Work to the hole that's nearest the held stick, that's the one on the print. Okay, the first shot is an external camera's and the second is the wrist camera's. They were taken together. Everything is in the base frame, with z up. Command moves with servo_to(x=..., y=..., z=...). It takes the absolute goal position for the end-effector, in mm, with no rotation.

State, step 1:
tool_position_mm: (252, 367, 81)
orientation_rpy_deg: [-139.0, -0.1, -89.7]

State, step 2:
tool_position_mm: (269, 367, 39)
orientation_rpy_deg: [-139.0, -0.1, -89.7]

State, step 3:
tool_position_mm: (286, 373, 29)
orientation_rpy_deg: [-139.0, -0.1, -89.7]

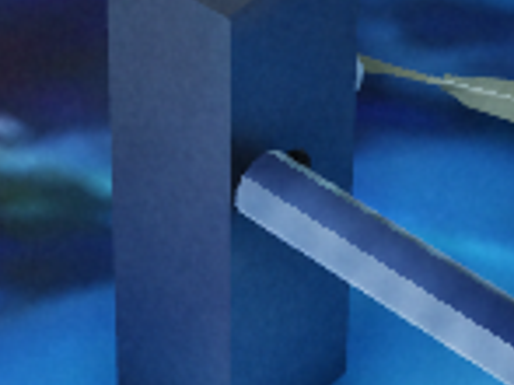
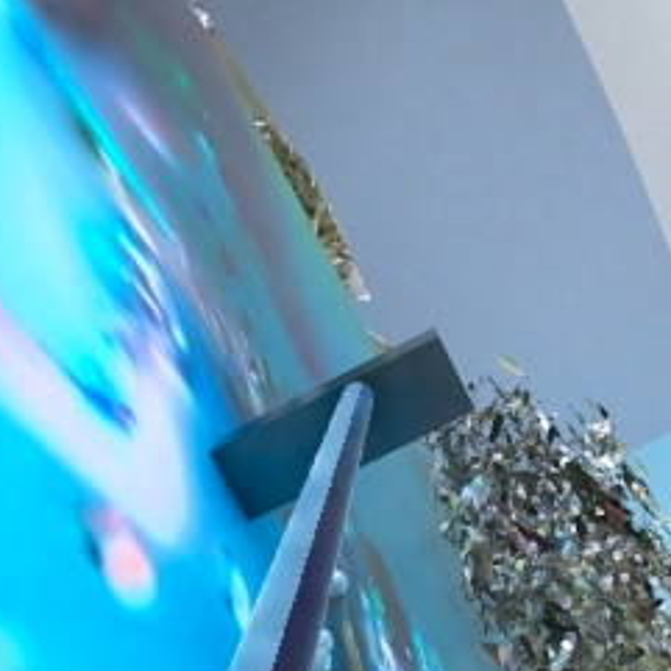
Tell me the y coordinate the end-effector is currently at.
373
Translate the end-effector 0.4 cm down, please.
servo_to(x=286, y=373, z=25)
